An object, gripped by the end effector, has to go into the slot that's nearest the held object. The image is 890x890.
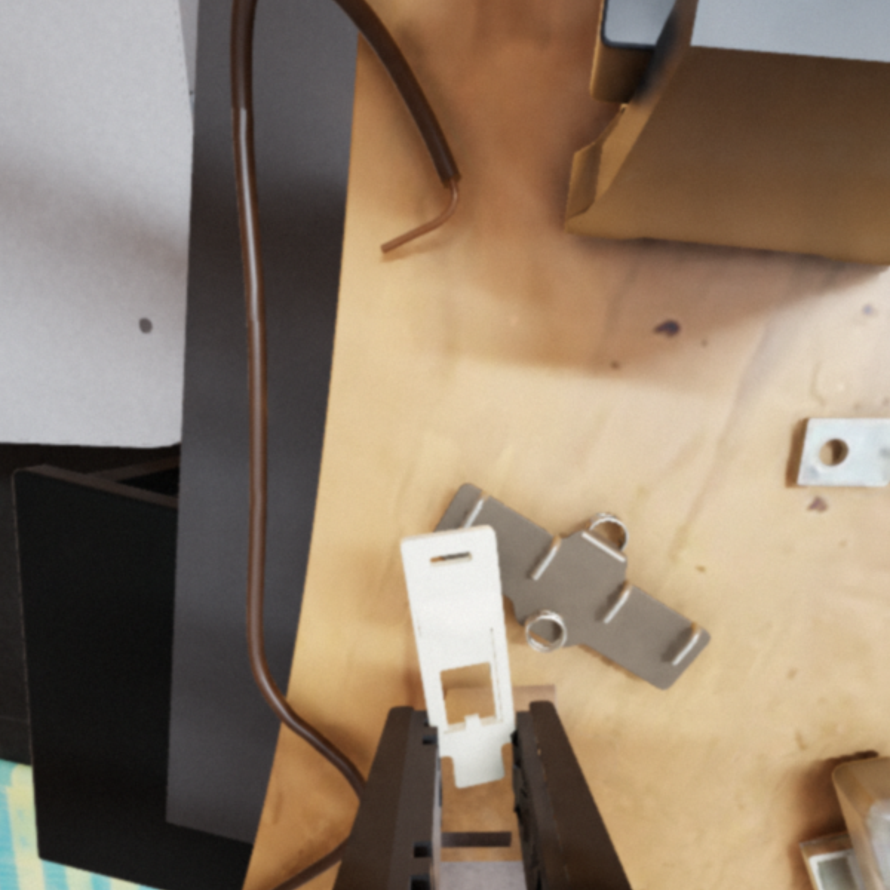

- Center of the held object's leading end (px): [479, 779]
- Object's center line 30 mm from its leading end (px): [455, 598]
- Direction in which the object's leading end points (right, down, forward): [0.10, 0.94, 0.32]
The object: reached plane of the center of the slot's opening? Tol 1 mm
No
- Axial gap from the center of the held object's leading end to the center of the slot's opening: 11 mm
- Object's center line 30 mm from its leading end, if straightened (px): [454, 597]
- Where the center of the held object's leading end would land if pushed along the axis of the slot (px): [487, 837]
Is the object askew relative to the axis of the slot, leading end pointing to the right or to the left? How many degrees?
0°
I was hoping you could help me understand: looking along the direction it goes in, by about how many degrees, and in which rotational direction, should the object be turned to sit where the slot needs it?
16° clockwise
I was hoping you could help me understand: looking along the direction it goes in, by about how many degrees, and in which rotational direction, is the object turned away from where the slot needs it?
16° counterclockwise
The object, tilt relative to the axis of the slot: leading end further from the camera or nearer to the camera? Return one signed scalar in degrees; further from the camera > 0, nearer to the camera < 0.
+1
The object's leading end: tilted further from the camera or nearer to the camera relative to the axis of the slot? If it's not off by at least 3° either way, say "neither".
neither
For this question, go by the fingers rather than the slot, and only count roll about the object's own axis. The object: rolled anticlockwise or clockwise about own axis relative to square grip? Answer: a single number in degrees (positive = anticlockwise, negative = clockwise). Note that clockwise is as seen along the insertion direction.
+7
